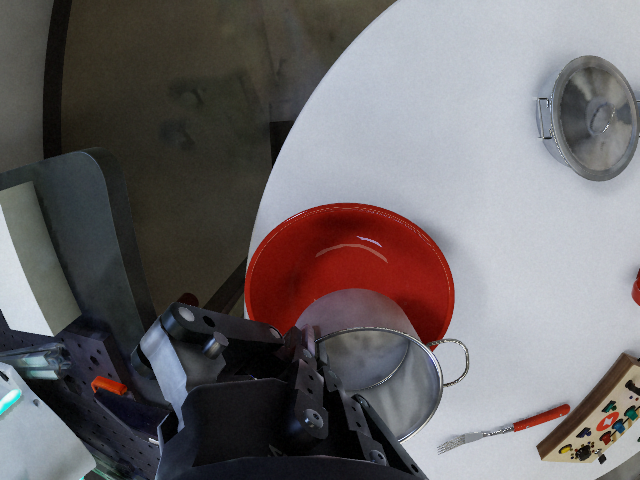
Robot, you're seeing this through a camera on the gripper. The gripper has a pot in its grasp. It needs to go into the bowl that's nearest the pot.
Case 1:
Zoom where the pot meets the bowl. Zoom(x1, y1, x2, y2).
zoom(230, 150, 550, 470)
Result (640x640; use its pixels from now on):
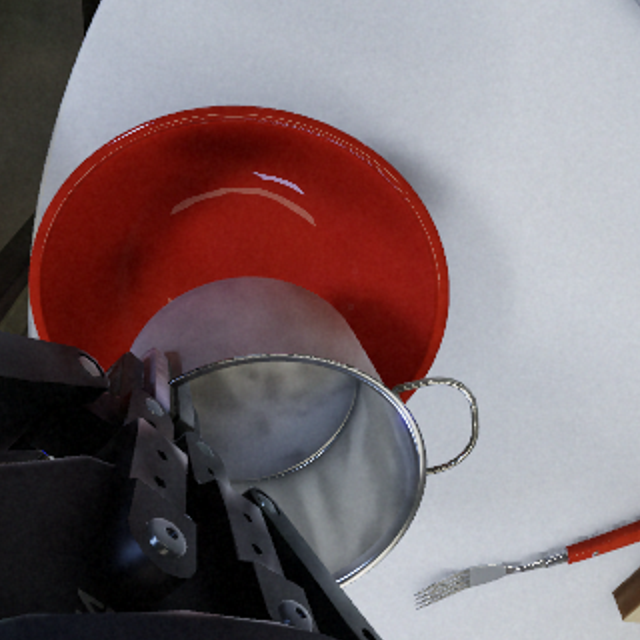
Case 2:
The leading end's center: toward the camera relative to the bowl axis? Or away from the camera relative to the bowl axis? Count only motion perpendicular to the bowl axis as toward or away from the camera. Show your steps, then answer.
Leading end at (244, 388), bowl at (235, 319)
Gap along the axis ≈ 14.6 mm
Pushed straight in, it lands at (246, 365)
Its miss has a component of 44.7 px away from the camera
Scale that way ≈ 2.15 px/mm
Offset = 44.7 / 2.15 = 20.8 mm
=> away
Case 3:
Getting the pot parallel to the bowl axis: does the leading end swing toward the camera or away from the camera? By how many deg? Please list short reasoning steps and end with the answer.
If it were straight, the pot would be seen about 38° from end-on
It's seen about 29° from end-on
Its rear end leans 38 - 29 = 9° toward the camera, so its leading end points away from the camera
=> 9 degrees toward
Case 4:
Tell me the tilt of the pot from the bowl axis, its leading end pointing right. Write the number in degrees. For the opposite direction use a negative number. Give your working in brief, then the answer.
Leading end at (244, 388)
50 mm back along its center line: (258, 465)
If it were straight, that would be at (234, 485)
The difference has a component of 20.4 px right
At about 3.28 px/mm, that's 20.4 / 3.28 = 6.2 mm
Its rear end leans asin(6.2 / 50) = 7° that way, so its leading end points left
=> -7
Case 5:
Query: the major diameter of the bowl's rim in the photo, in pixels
398
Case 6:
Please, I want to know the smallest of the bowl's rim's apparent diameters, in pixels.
343
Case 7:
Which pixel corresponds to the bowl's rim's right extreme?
(433, 334)
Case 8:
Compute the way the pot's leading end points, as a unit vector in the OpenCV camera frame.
[0.01, -0.18, 0.98]
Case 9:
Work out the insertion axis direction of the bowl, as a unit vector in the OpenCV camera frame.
[0.14, -0.34, 0.93]
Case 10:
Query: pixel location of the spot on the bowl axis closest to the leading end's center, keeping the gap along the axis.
(232, 341)
